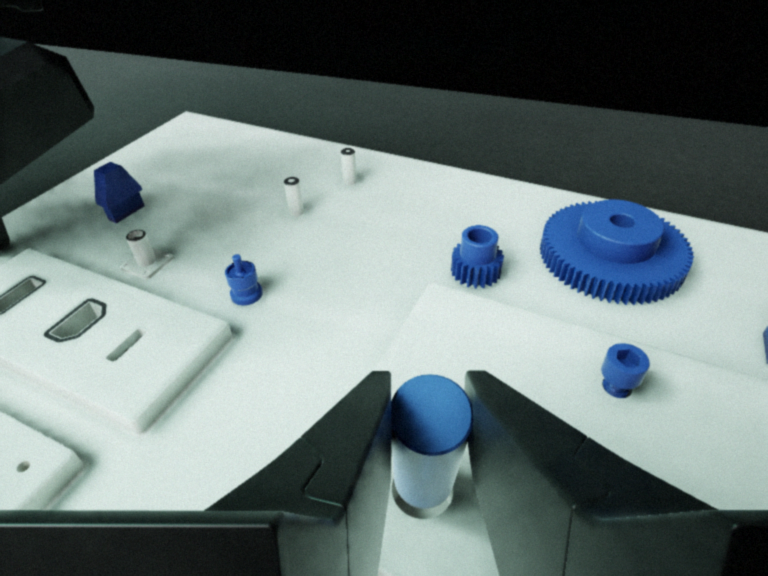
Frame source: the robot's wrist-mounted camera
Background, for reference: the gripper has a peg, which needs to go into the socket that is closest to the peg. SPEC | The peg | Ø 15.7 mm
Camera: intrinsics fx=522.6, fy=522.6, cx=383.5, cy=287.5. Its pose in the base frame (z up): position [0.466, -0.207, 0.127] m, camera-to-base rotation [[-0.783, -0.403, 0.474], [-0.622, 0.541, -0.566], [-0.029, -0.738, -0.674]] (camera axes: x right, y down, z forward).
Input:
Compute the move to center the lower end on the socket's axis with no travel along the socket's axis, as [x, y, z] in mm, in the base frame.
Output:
[1.1, -1.2, 0.0]

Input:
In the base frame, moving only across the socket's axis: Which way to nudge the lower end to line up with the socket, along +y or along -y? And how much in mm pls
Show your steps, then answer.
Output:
Move right ≈ -0.2 mm, along [-0.84, -0.54, 0.00]
Move farther from the camera ≈ 1.6 mm, along [0.54, -0.84, 0.00]
y: -0.2 × -0.54 + 1.6 × -0.84 = -1.2 mm
So: -y, 1.2 mm

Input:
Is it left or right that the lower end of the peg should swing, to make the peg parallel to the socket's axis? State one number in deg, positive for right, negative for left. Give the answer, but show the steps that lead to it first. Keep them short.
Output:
Lower end at [423, 477]
30 mm back along its center line: [427, 443]
If it were straight, that would be at [426, 411]
The difference has a component of 2.3 px right
At about 4.55 px/mm, that's 2.3 / 4.55 = 0.5 mm
Its rear end leans asin(0.5 / 30) = 1° that way, so its lower end points left
So: 1

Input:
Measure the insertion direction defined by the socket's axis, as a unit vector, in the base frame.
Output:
[0.00, 0.00, -1.00]

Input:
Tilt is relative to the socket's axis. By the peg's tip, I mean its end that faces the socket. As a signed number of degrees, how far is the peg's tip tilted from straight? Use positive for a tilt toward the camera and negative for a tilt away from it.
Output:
-14°

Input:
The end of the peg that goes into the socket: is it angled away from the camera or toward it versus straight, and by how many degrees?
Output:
Away from the camera, 14°

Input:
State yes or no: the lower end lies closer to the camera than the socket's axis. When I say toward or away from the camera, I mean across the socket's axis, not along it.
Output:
Yes

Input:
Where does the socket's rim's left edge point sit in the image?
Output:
[392, 485]

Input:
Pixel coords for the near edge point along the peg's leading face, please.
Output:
[422, 509]

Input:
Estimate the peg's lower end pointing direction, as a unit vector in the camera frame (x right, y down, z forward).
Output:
[0.03, 0.55, 0.83]

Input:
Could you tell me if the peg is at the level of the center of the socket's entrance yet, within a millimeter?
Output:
No

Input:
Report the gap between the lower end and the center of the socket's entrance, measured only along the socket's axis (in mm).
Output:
9.2 mm

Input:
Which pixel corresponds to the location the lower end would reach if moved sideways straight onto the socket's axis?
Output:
[423, 471]

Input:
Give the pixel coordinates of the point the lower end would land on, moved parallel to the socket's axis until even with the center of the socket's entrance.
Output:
[423, 493]
